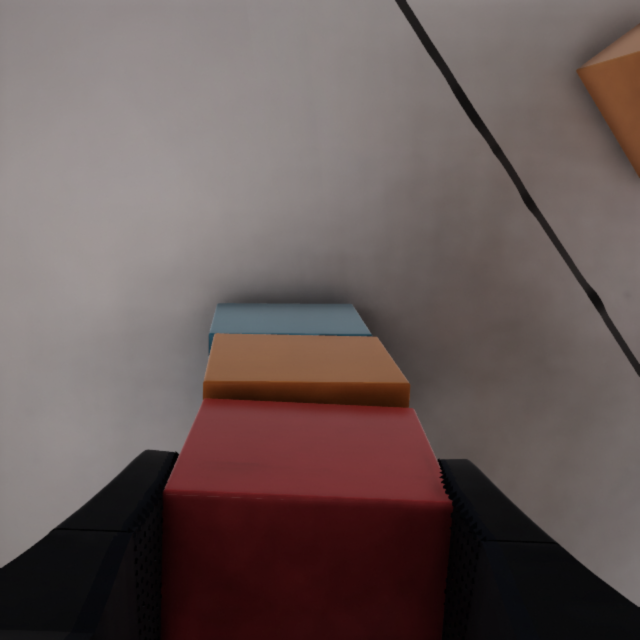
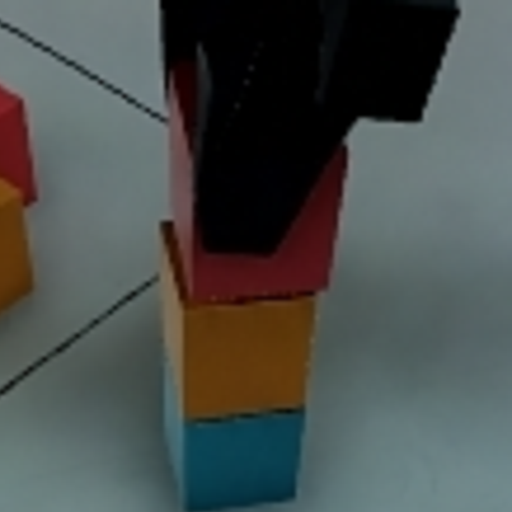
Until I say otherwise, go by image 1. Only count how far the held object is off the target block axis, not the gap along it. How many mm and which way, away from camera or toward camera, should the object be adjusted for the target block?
3.0 mm toward the camera.

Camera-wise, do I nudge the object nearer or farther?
nearer

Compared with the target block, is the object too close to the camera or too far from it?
Too far

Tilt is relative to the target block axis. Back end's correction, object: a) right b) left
a

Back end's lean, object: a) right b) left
b
